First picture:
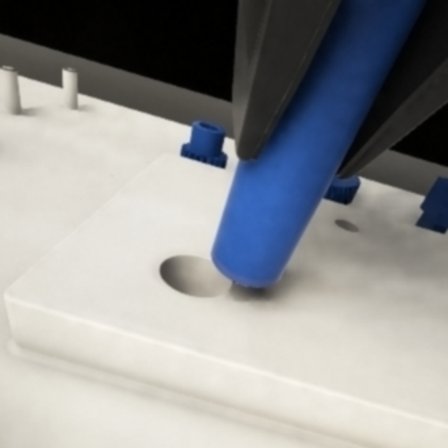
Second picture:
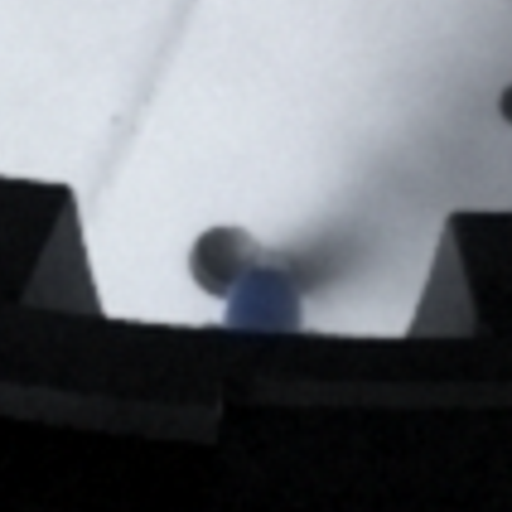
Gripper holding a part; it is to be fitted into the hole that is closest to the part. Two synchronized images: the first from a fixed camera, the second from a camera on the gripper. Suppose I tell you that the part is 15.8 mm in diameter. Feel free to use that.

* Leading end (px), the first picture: (246, 262)
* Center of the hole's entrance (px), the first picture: (196, 274)
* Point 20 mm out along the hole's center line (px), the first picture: (215, 189)
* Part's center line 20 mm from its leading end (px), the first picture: (282, 173)
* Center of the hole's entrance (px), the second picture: (228, 262)
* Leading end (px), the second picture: (264, 300)
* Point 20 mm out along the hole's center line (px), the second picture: (221, 285)
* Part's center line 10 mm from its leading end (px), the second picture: (263, 319)
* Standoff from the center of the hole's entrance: 0.0079 m
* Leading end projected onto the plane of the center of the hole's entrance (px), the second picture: (265, 291)
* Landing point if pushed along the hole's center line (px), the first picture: (236, 292)
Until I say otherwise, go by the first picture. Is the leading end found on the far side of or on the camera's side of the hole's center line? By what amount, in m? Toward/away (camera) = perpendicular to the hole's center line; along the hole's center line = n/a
0.0027 m to the camera's side
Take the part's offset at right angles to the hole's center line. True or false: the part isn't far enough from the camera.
True
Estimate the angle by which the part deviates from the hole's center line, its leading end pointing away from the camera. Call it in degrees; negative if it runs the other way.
7
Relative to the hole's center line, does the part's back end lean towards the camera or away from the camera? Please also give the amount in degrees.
7° towards
